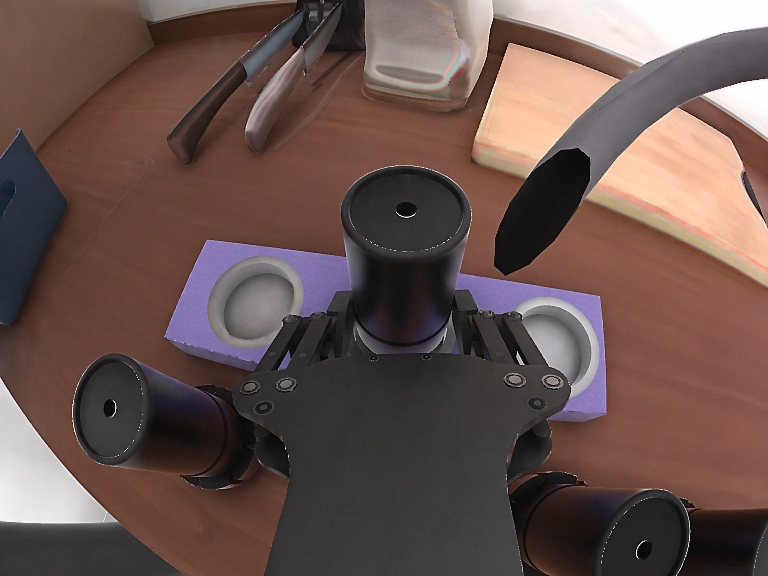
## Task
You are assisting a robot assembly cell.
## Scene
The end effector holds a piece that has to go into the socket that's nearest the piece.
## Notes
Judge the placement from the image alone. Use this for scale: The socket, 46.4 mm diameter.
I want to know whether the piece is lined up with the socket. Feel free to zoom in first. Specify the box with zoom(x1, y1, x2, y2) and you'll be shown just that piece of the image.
zoom(240, 160, 500, 420)
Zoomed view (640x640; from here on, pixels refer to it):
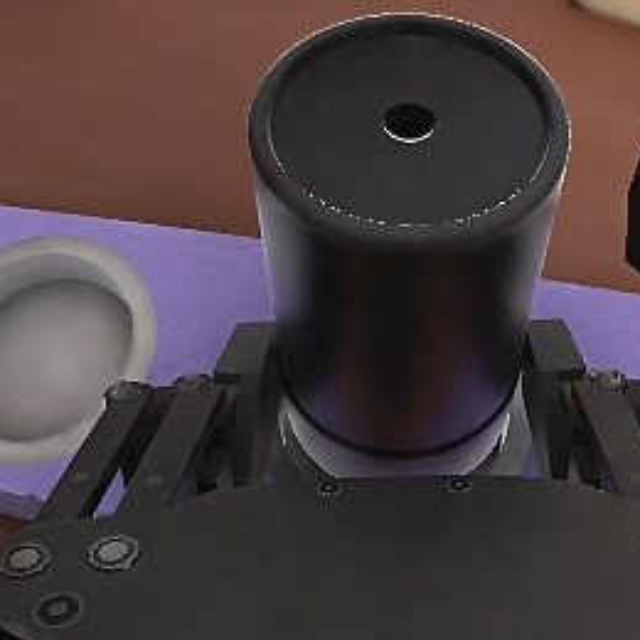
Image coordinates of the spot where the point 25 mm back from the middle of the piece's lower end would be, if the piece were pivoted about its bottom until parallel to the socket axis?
[400, 331]
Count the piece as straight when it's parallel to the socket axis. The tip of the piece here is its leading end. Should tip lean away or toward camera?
away
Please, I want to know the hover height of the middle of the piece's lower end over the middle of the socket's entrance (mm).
7.1 mm
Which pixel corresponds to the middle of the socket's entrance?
[393, 404]
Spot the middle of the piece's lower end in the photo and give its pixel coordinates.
[397, 390]
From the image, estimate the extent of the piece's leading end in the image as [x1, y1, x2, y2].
[285, 296, 508, 496]
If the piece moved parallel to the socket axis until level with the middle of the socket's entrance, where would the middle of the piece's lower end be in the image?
[397, 404]
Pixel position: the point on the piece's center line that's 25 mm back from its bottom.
[400, 323]
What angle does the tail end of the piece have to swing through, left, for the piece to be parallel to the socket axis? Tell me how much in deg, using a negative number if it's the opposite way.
+0.1
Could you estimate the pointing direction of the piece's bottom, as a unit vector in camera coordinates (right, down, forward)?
[0.02, 0.52, 0.85]
